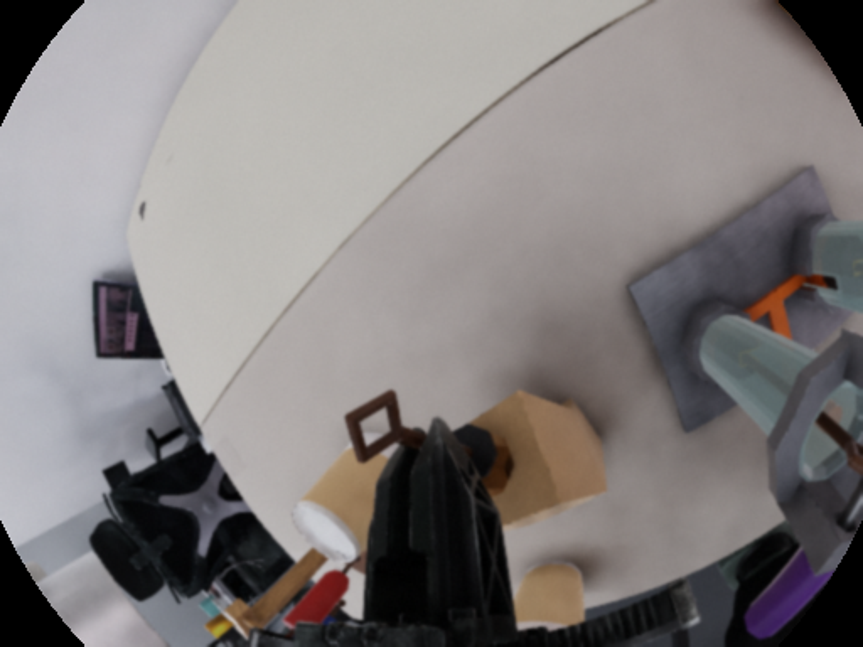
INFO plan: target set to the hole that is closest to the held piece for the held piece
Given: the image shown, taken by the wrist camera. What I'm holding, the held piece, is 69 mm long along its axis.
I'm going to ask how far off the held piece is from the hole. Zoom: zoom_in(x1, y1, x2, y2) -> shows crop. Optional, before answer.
zoom_in(270, 230, 620, 580)
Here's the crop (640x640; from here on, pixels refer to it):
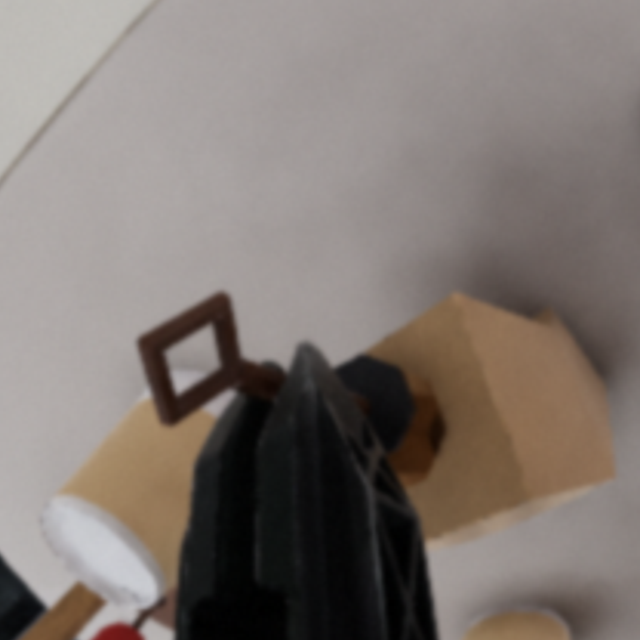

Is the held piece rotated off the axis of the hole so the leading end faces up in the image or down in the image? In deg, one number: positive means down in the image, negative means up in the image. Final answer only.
+4

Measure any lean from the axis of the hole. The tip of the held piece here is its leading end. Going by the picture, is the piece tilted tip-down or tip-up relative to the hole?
tip-down

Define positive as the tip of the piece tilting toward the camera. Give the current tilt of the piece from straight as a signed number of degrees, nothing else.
-13

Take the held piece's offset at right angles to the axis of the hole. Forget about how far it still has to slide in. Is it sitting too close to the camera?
No

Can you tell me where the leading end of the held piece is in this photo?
(365, 410)

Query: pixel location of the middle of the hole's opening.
(389, 430)

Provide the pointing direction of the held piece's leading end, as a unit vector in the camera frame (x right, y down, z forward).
[0.54, 0.45, 0.71]

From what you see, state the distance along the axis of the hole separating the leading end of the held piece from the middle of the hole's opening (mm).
8 mm

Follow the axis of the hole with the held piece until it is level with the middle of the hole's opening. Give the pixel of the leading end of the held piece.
(386, 412)

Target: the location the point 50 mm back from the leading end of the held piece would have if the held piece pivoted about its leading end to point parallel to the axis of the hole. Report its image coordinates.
(179, 383)
